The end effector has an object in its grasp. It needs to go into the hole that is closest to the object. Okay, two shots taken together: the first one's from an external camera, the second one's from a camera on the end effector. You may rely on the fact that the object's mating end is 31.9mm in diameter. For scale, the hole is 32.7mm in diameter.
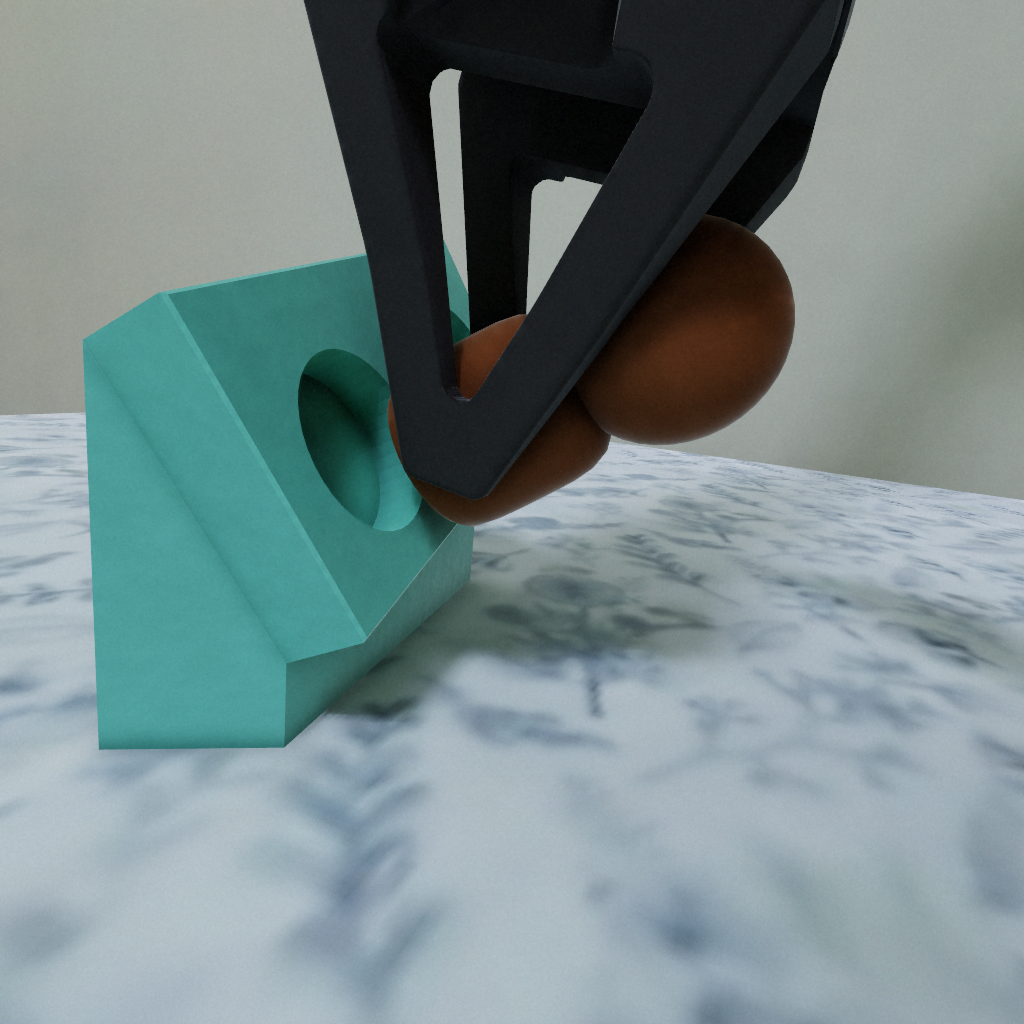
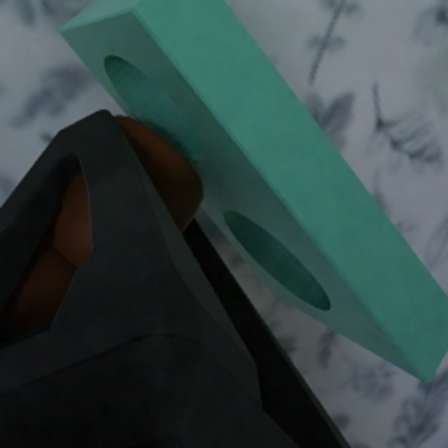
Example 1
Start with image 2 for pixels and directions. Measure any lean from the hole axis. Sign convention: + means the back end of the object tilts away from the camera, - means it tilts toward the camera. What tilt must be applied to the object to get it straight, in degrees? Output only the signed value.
+3

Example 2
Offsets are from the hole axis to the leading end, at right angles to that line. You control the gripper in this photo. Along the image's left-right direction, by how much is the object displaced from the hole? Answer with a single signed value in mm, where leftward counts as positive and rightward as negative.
-8.5 mm

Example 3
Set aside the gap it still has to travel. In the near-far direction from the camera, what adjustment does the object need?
Move it nearer the camera.

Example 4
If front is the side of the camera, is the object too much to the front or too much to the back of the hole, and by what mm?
Too much to the back, 12.5 mm.

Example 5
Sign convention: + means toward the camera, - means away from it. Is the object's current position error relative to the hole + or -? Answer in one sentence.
The error is -.

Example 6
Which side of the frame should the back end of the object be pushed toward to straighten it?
Left
